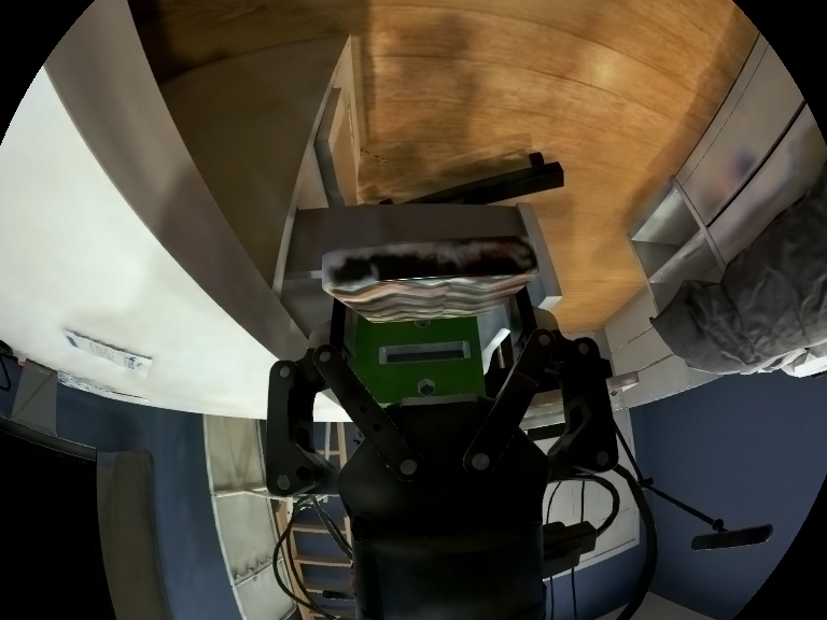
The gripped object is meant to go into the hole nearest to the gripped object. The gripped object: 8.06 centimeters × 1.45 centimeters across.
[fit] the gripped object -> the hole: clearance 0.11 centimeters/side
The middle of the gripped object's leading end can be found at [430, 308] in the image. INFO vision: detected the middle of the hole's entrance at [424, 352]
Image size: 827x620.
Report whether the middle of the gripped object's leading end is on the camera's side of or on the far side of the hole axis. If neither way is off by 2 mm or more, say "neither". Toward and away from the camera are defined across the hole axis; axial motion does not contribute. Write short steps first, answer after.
Leading end at [430, 308], hole at [424, 352]
Gap along the axis ≈ 101.9 mm
Pushed straight in, it lands at [432, 352]
Its miss has a component of 1.0 px towards the camera
Scale that way ≈ 0.97 px/mm
Offset = 1.0 / 0.97 = 1.0 mm
=> neither
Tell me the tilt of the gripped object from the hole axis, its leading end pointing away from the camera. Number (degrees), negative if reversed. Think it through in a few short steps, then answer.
If it were straight, the gripped object would be seen about 25° from end-on
It's seen about 10° from end-on
Its tail end leans 25 - 10 = 15° towards the camera, so its leading end points away from the camera
=> +15
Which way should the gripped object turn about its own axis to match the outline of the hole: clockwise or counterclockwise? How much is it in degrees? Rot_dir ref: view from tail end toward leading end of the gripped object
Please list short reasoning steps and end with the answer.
Across its leading end, its midline runs from [375, 312] to [484, 305]
Matched to the hole, that would run from [375, 312] to [484, 305]
So it's rolled about 0°
=> 0 degrees
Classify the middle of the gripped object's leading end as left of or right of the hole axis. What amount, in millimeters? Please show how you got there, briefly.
Leading end at [430, 308], hole at [424, 352]
Gap along the axis ≈ 101.9 mm
Pushed straight in, it lands at [432, 352]
Its miss has a component of 8.5 px right
Scale that way ≈ 1.02 px/mm
Offset = 8.5 / 1.02 = 8.3 mm
=> Right, 8.3 mm
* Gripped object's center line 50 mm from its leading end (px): [430, 292]
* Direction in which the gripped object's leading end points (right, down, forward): [0.05, 0.16, 0.99]
